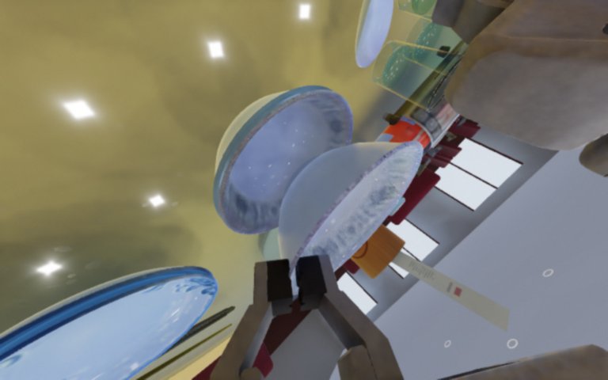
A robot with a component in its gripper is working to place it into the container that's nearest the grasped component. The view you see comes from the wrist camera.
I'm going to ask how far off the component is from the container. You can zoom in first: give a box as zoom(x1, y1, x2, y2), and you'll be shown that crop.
zoom(130, 10, 370, 250)
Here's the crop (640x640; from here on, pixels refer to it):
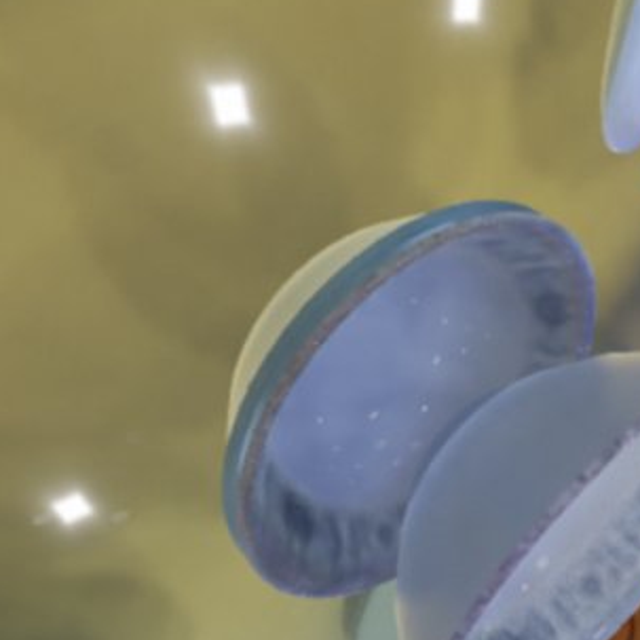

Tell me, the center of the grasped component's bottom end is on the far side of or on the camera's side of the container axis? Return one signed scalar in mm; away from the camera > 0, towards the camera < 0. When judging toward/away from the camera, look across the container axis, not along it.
11.2

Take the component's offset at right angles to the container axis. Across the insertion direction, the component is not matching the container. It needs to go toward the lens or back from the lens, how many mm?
Toward the lens, 11.2 mm.

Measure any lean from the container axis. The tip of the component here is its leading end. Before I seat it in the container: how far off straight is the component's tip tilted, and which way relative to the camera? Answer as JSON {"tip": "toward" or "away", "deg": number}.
{"tip": "away", "deg": 6}

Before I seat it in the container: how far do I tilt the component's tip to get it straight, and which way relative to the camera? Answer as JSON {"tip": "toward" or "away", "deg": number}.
{"tip": "toward", "deg": 6}
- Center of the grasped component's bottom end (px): [481, 464]
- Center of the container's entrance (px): [452, 440]
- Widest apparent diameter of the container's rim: 443 px
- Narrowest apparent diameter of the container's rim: 228 px
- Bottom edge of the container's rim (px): [319, 595]
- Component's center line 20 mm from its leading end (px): [531, 507]
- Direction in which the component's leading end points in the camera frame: [-0.63, -0.58, 0.51]
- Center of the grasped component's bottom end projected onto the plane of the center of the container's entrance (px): [467, 452]
